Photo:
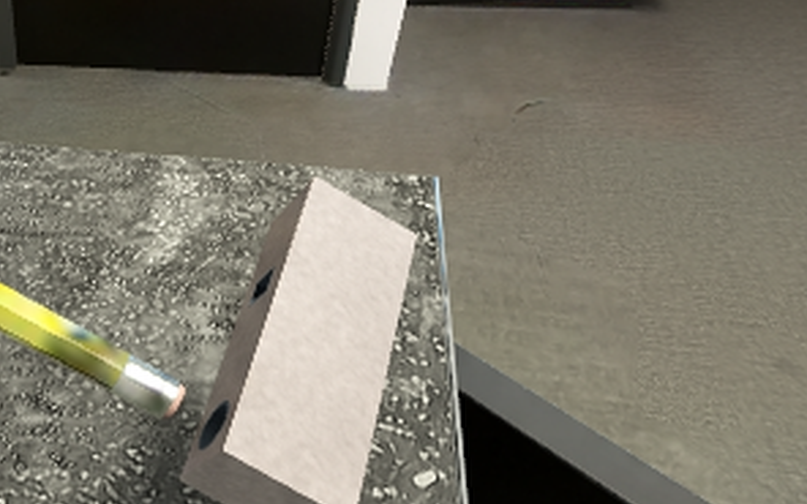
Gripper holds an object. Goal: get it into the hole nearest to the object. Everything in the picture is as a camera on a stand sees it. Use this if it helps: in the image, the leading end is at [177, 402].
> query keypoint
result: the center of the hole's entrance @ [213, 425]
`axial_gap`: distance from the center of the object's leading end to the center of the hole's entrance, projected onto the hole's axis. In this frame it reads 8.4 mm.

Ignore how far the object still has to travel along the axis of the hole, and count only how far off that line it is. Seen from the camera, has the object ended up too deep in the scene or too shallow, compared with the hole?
Too shallow

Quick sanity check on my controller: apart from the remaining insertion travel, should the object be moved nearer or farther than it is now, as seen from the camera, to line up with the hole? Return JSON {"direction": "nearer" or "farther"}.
{"direction": "farther"}

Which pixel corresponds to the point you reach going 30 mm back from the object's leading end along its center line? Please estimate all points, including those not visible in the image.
[25, 319]

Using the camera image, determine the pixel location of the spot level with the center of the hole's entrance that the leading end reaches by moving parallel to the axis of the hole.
[219, 425]
